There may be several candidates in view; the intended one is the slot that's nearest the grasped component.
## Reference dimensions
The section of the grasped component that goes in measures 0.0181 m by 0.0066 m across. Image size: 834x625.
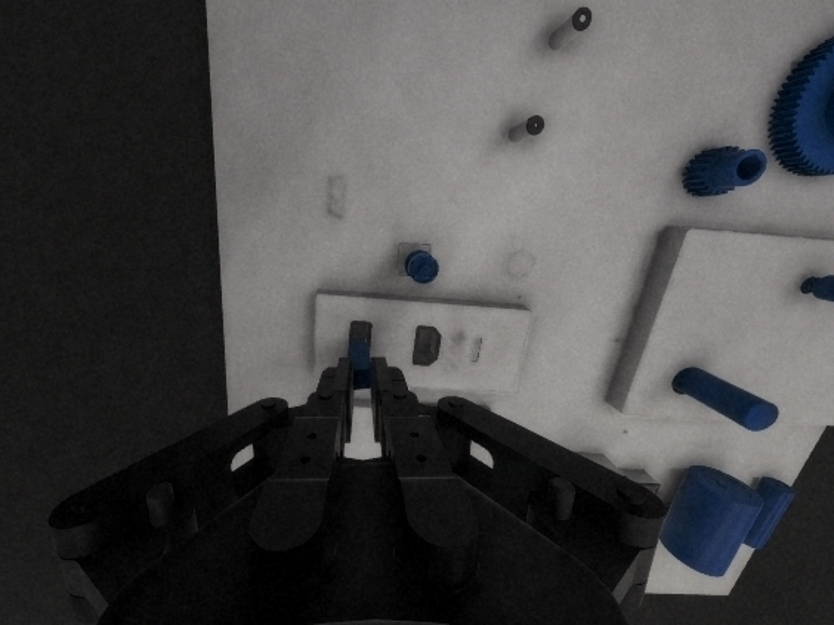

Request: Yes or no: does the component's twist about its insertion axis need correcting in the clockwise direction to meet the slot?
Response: Yes
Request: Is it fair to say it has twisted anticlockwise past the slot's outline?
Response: Yes
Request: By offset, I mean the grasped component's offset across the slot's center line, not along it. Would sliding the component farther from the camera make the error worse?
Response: Yes
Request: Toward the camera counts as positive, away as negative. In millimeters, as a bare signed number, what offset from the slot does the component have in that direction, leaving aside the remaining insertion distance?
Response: -3.2
